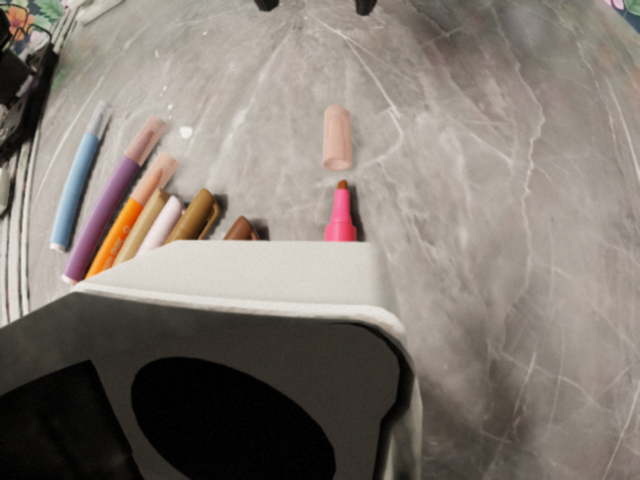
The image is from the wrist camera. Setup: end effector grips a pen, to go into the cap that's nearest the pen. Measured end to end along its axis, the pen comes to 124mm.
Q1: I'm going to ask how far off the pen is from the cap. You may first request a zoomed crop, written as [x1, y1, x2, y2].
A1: [300, 150, 400, 250]
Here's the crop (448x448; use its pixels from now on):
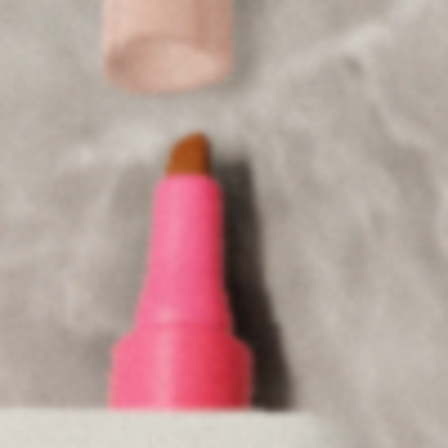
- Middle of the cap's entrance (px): (163, 65)
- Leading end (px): (194, 131)
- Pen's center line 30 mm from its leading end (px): (184, 378)
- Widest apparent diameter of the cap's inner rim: 89 px
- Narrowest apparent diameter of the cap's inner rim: 43 px
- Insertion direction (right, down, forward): [0.03, -0.96, 0.27]
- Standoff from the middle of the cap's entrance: 8.6 mm
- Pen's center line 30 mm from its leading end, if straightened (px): (193, 379)
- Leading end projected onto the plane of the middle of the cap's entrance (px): (194, 67)

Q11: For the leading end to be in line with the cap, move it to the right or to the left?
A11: Left

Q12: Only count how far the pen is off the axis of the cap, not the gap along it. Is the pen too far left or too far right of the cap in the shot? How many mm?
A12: Right, 3.7 mm

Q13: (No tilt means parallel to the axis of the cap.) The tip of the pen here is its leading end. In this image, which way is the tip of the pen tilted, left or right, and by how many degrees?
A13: Right, 2 degrees

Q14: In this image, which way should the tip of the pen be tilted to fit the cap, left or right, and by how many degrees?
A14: Left, 2 degrees
